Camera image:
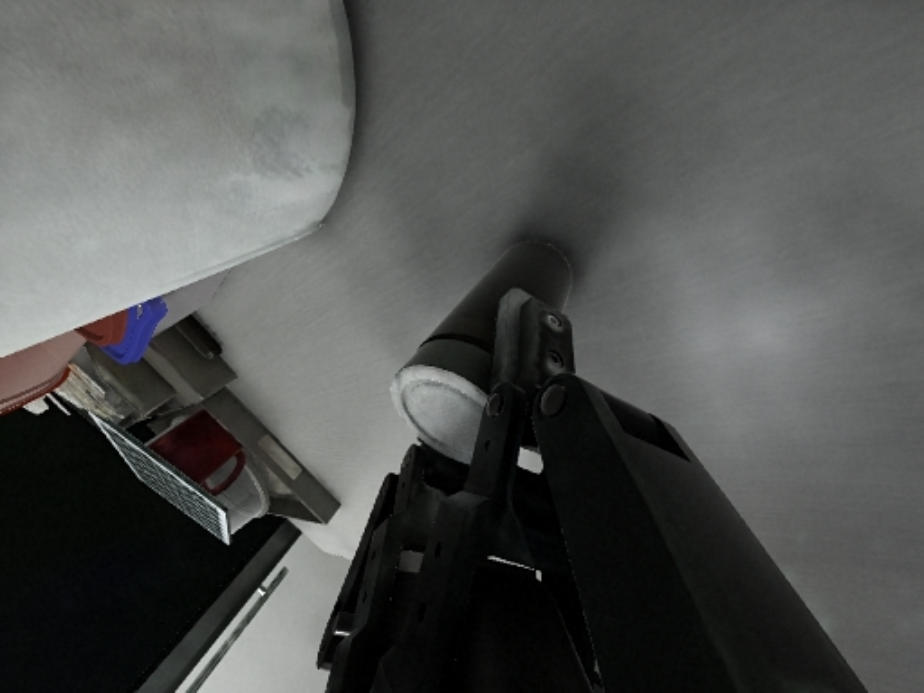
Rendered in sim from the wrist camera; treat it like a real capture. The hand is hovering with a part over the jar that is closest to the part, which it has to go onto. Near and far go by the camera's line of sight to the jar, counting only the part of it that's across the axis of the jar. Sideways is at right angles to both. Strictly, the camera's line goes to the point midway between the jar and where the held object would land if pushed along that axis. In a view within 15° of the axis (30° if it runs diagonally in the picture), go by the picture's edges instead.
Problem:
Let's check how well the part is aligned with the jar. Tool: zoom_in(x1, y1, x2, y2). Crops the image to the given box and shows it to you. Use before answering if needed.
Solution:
zoom_in(370, 280, 560, 470)
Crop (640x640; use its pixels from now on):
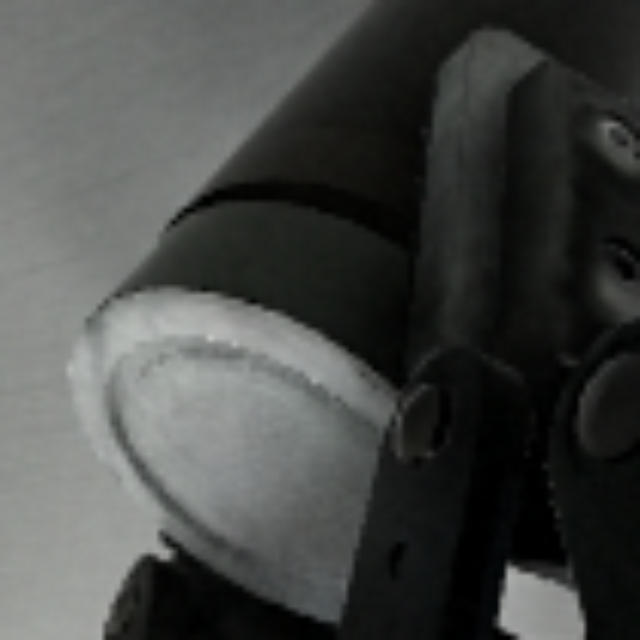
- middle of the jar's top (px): (331, 358)
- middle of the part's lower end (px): (326, 376)
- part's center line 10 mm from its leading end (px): (277, 452)
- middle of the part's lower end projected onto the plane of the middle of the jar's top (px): (333, 364)
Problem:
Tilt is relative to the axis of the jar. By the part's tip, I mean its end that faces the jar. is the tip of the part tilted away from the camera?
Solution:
no
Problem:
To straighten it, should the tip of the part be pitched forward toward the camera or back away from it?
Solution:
The tip should be pitched back away from the camera.
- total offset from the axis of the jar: 0.7 mm
